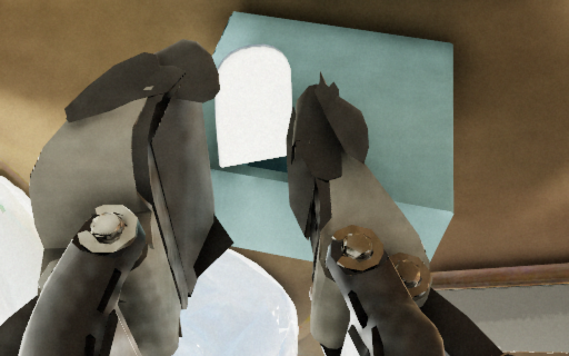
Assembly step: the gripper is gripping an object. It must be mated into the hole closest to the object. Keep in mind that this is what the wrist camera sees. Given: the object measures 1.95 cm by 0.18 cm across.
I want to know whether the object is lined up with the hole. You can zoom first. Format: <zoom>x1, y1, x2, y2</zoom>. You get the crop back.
<zoom>100, 0, 360, 260</zoom>
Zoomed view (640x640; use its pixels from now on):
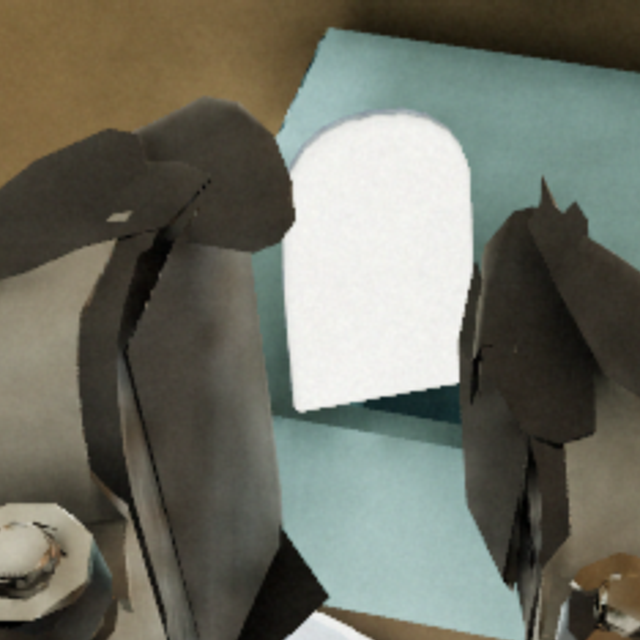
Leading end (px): [381, 391]
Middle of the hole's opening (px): [458, 398]
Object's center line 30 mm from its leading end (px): [376, 176]
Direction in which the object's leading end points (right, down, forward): [-0.03, 0.64, 0.77]
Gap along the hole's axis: 1.6 mm
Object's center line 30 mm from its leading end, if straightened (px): [377, 179]
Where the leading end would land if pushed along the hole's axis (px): [381, 401]
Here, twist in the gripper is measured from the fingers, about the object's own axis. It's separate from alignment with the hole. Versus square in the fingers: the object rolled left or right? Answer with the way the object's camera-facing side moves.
Right
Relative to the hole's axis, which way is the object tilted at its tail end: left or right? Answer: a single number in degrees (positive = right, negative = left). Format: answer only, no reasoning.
0
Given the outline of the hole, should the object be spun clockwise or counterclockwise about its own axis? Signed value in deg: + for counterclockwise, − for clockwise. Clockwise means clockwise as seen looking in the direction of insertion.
-26
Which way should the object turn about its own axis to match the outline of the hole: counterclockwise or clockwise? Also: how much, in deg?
Clockwise, 26°
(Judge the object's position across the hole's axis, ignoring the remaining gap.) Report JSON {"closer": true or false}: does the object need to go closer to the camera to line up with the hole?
{"closer": false}
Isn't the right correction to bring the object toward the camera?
No
